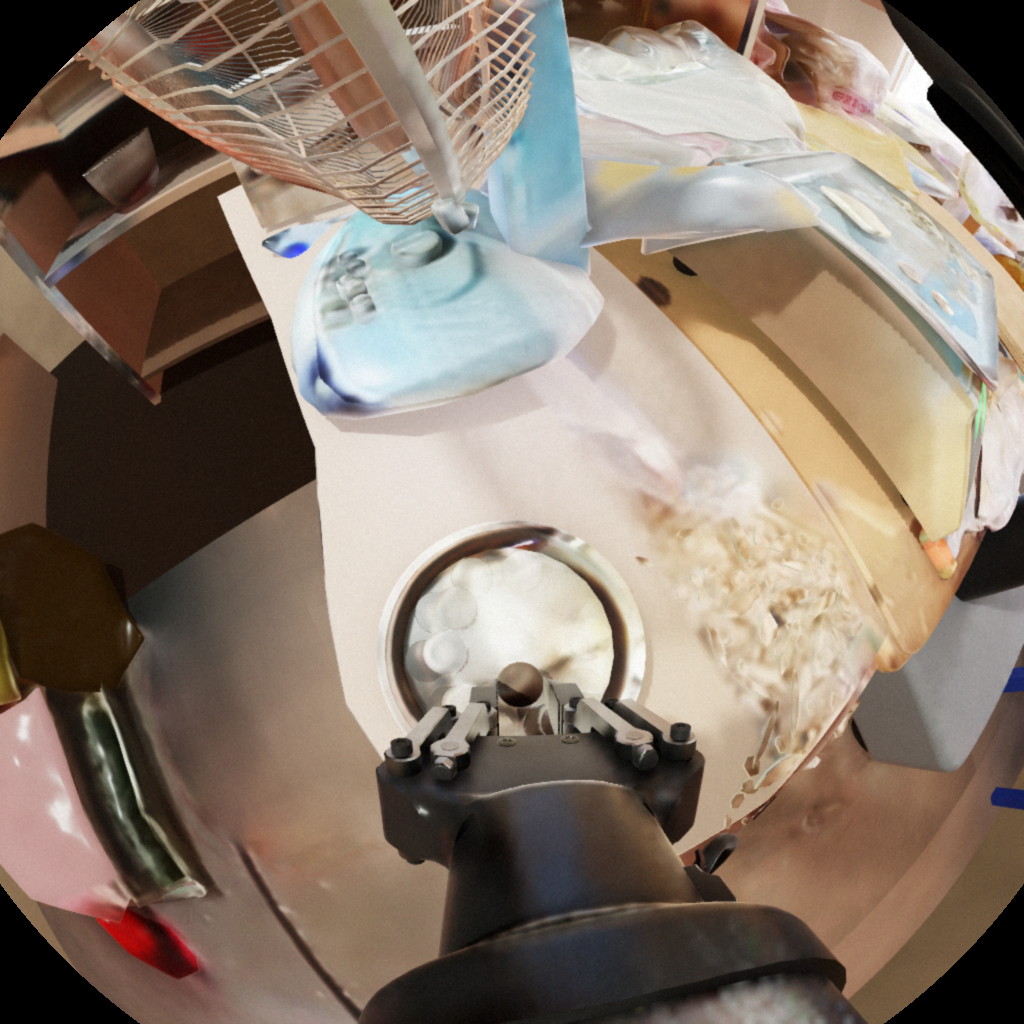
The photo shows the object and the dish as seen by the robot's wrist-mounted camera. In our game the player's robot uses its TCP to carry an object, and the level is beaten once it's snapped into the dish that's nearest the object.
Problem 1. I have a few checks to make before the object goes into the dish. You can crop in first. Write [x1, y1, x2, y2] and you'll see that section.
[250, 380, 770, 900]
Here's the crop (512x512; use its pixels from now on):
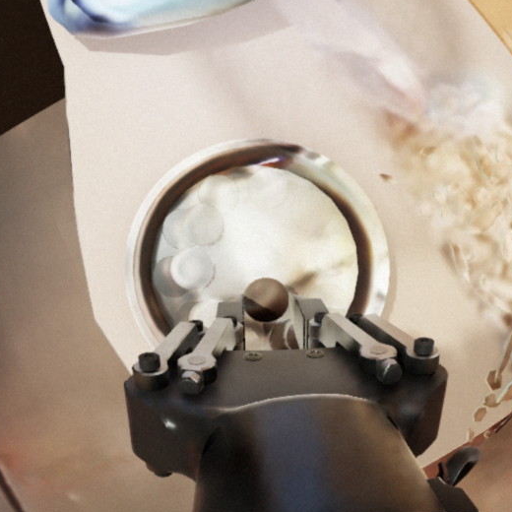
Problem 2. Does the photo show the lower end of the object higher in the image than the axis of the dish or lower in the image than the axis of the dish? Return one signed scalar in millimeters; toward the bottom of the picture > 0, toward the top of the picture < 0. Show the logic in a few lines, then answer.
Leading end at [265, 299], dish at [256, 268]
Gap along the axis ≈ 3.5 mm
Pushed straight in, it lands at [265, 299]
Its miss has a component of 31.5 px toward the bottom of the picture
Scale that way ≈ 1.81 px/mm
Offset = 31.5 / 1.81 = 17.4 mm
Final answer: 17.4
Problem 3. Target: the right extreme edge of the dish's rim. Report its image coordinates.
[380, 264]
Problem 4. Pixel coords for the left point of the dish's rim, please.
[132, 264]
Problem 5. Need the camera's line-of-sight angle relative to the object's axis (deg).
12°
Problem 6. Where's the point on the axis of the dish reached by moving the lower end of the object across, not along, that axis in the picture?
[256, 267]
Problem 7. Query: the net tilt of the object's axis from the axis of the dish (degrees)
9°
